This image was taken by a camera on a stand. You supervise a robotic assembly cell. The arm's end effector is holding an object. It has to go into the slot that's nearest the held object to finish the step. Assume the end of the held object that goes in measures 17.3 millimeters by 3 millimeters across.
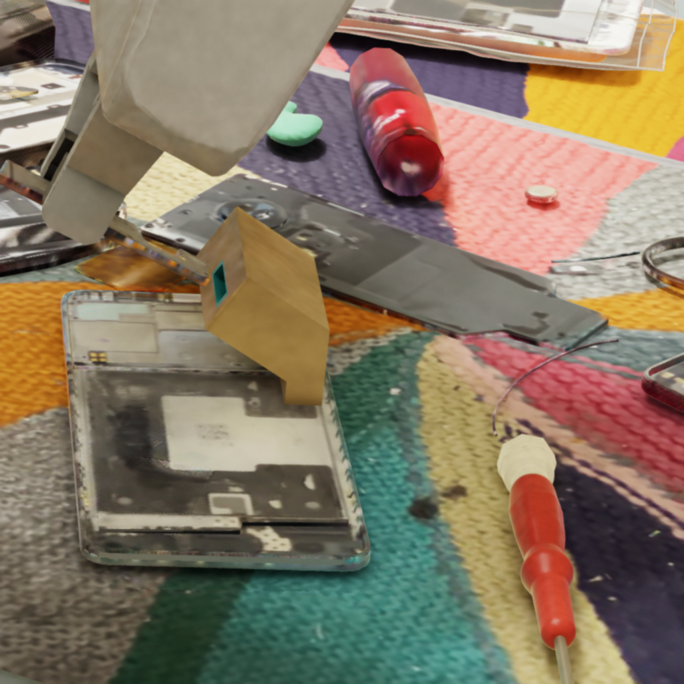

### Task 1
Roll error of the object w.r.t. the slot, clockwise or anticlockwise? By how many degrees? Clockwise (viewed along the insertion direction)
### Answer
Anticlockwise, 7°
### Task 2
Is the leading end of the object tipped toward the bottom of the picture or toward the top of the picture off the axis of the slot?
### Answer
Up
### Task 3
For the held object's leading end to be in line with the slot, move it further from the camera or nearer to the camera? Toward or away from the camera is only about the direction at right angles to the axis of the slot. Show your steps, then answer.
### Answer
Leading end at (211, 277), slot at (219, 283)
Gap along the axis ≈ 4.5 mm
Pushed straight in, it lands at (224, 286)
Its miss has a component of 5.1 px nearer to the camera
Scale that way ≈ 1.09 px/mm
Offset = 5.1 / 1.09 = 4.7 mm
Answer: Further
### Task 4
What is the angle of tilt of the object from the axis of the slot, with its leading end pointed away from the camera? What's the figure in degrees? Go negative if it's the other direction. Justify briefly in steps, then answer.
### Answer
If it were straight, the object would be seen about 72° from end-on
It's seen about 79° from end-on
Its back end leans 79 - 72 = 7° further from the camera, so its leading end points nearer to the camera
Answer: -7
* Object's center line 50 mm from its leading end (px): (52, 195)
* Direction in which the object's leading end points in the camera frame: [0.86, 0.45, 0.23]
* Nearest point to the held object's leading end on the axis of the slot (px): (207, 275)
